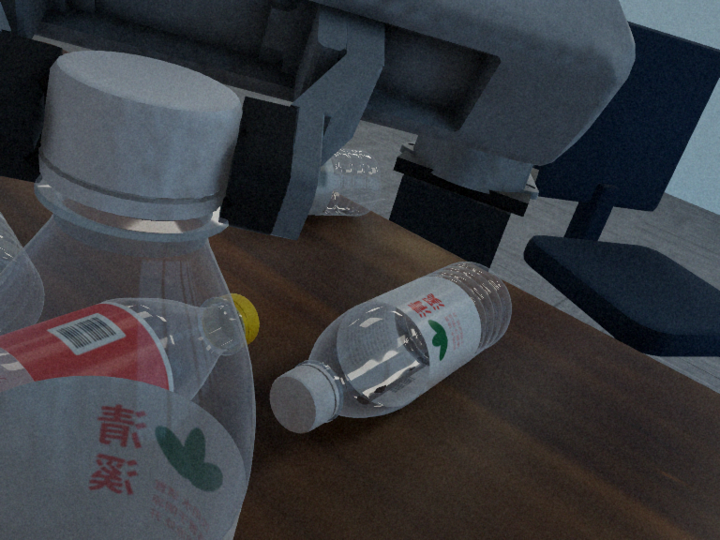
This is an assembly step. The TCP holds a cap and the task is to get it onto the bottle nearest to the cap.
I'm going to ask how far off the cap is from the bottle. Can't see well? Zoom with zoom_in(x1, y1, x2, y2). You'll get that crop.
zoom_in(0, 0, 380, 380)
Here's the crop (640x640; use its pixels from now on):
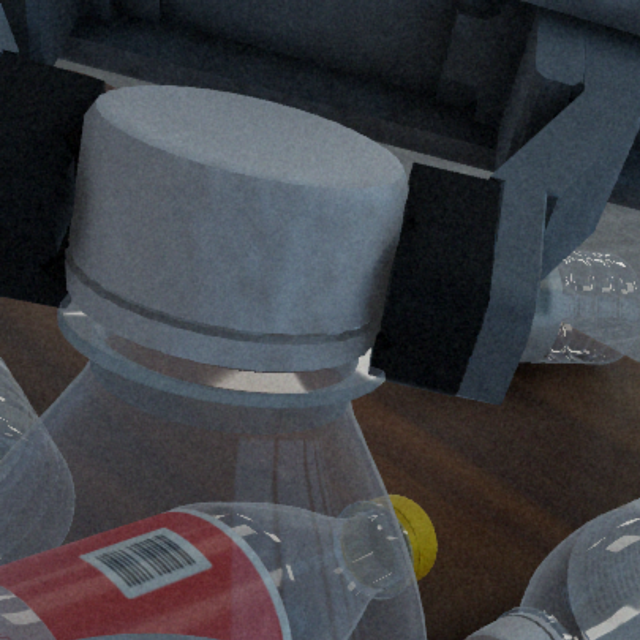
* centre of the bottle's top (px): [234, 318]
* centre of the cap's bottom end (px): [228, 304]
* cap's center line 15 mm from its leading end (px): [251, 164]
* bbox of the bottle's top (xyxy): [60, 260, 392, 387]
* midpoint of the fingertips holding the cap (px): [219, 317]
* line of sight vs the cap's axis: 68.0°
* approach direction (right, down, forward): [-0.27, 0.87, 0.41]
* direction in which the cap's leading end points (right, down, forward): [-0.28, 0.87, 0.42]
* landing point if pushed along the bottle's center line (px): [227, 316]
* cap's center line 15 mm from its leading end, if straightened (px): [250, 163]

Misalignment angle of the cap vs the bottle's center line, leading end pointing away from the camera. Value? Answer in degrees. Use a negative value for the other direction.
0.9

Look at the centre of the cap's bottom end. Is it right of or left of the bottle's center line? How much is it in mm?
left, 0.7 mm

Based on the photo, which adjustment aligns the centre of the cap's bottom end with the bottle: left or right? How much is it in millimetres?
right, 0.7 mm
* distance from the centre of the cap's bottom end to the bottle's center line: 0.8 mm
